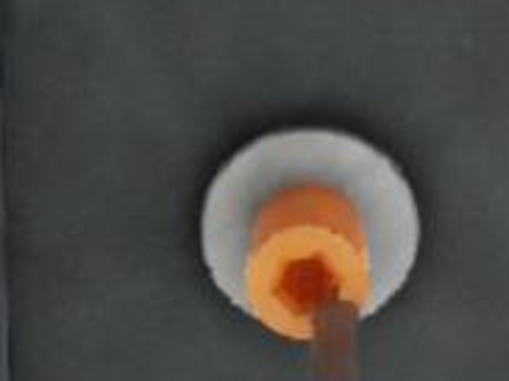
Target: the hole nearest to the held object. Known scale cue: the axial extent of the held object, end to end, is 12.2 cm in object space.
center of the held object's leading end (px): (334, 303)
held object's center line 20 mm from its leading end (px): (333, 344)
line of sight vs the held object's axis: 24 degrees
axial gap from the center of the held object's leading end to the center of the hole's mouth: 6.5 mm
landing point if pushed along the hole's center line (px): (334, 291)
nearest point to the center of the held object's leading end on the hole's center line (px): (306, 296)
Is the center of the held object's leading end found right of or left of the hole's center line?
right
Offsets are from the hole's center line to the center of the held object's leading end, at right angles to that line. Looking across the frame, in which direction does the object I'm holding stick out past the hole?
To the right.
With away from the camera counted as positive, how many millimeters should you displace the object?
-1.6 mm
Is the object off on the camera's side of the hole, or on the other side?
the other side
